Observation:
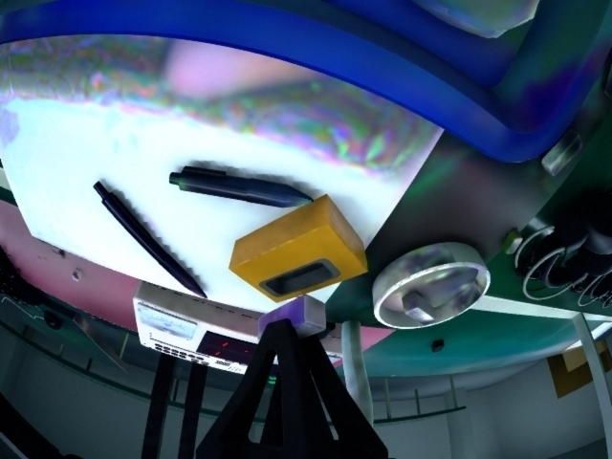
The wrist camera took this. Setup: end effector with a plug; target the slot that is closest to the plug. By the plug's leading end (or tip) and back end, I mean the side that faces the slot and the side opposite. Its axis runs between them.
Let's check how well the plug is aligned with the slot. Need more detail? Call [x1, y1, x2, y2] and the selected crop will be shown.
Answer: [250, 220, 380, 350]
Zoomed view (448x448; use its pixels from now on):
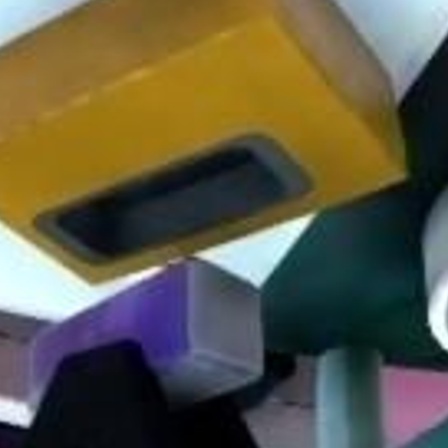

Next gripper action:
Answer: Swing the plug's back end 3° left, pivoting on its leading end. Turn it 11° clockwise, as seen from its back end. Shift the plug 3.7 mm right and 0.5 mm farther from the camera. Then guide it straight in.

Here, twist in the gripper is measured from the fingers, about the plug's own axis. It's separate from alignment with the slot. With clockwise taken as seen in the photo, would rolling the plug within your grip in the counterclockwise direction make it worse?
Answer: Yes

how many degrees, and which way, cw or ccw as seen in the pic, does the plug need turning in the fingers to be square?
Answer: 7° cw

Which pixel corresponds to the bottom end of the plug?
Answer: (139, 306)

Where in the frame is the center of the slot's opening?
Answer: (167, 207)

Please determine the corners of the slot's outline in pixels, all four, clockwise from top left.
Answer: (46, 217), (243, 141), (295, 193), (104, 260)

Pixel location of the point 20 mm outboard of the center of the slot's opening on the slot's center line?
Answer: (163, 314)

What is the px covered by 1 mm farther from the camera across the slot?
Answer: 3.4

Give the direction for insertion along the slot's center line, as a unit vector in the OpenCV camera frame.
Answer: [0.02, -0.70, 0.71]

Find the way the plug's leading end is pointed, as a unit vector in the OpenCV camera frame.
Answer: [-0.03, -0.72, 0.69]

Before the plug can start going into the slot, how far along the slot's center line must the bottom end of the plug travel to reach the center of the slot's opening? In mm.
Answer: 19.2 mm

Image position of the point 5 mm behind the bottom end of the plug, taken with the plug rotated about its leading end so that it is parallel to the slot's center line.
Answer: (137, 335)

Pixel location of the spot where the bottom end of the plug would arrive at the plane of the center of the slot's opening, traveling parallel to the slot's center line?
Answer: (145, 203)

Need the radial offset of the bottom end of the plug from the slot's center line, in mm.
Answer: 3.7 mm

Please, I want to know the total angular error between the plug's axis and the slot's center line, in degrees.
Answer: 3°
